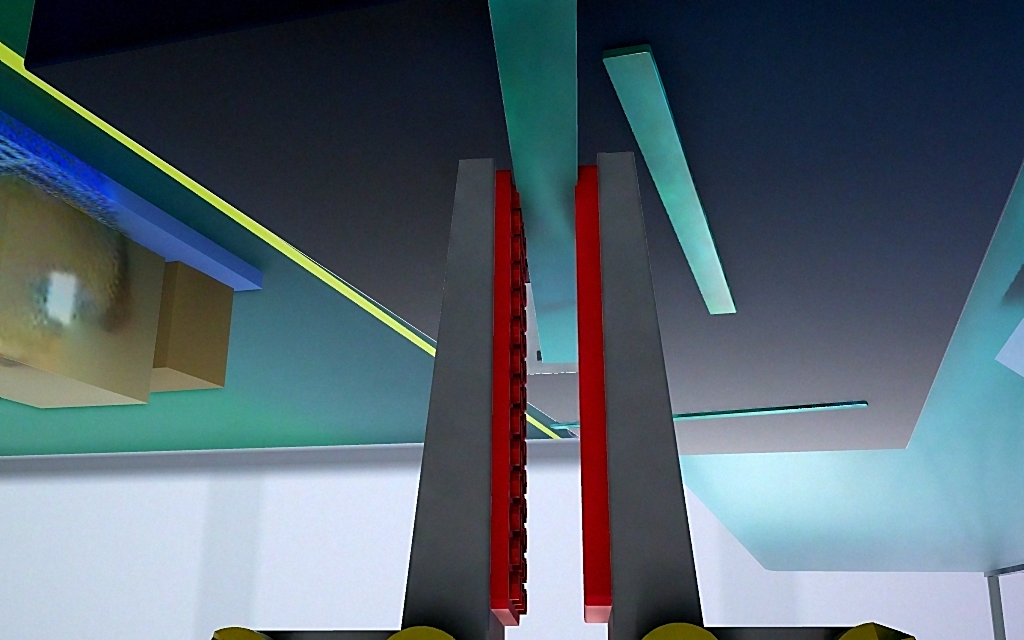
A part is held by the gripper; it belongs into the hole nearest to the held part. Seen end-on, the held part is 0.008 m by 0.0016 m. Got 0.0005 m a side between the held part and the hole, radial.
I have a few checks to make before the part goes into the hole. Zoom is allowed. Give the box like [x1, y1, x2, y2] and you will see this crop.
[500, 270, 650, 420]
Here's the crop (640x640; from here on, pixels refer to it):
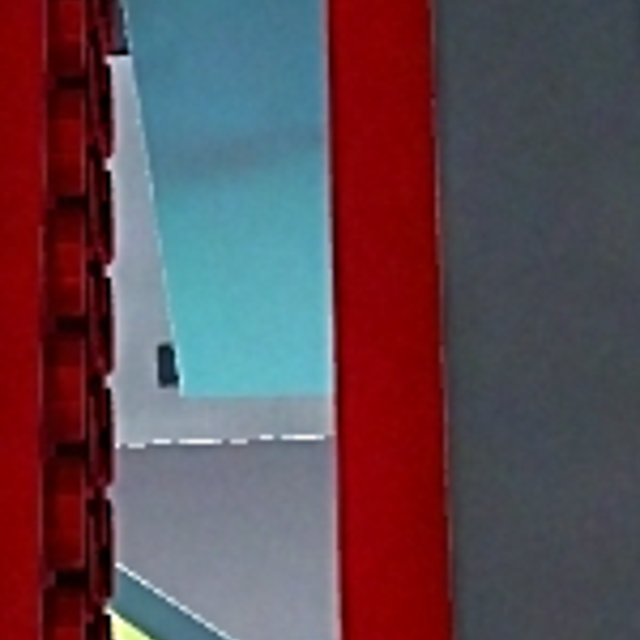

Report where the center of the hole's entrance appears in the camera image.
(234, 362)

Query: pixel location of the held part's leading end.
(258, 381)

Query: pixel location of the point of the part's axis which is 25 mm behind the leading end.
(247, 249)

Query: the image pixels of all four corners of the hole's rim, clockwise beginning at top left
(156, 343), (311, 336), (314, 381), (159, 388)

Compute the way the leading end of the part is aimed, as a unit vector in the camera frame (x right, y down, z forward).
[0.07, 0.28, 0.96]

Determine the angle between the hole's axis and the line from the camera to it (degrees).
16°

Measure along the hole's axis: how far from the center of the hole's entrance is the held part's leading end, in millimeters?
12.7 mm

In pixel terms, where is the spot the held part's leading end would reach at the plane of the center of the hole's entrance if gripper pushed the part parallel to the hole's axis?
(315, 361)

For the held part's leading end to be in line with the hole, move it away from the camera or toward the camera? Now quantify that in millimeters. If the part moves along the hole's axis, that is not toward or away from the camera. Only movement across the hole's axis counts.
away, 4.4 mm

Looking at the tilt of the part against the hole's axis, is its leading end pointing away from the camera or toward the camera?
away

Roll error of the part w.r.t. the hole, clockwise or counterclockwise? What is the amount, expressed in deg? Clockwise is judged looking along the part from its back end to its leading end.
0°

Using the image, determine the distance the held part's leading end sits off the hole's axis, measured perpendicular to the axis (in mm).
4.6 mm

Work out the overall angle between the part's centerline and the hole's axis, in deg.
23°
